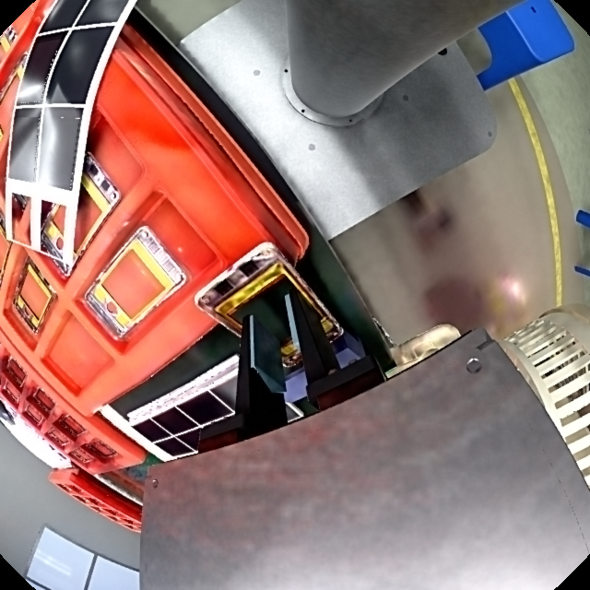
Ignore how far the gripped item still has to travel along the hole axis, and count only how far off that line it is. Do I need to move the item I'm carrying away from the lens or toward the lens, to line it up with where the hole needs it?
I need to move it away from the lens.
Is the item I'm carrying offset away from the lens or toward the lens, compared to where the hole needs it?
It's offset toward the lens.
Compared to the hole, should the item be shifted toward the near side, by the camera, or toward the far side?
Toward the far side, 14.3 mm.
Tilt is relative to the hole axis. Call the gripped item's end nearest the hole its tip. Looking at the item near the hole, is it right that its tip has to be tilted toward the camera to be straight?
Yes
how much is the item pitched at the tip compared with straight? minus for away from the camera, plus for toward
-3°
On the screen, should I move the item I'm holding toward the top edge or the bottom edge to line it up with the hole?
bottom
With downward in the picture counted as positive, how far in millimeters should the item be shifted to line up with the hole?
+15.9 mm
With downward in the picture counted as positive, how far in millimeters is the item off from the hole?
-15.9 mm
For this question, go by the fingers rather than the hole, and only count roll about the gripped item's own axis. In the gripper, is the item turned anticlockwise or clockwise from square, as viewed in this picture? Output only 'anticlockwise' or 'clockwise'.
anticlockwise
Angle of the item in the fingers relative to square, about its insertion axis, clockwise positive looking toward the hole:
-6°
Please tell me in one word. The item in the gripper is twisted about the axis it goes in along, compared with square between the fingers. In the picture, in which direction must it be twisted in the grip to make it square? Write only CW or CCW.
CW
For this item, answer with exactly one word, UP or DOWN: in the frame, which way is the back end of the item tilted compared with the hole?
UP
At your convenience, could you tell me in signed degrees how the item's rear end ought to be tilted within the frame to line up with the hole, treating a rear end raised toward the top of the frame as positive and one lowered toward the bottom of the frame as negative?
-5°
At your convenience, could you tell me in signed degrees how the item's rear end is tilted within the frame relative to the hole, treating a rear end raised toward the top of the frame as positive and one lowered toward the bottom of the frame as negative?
+5°
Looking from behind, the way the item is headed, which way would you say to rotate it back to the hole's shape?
Clockwise.
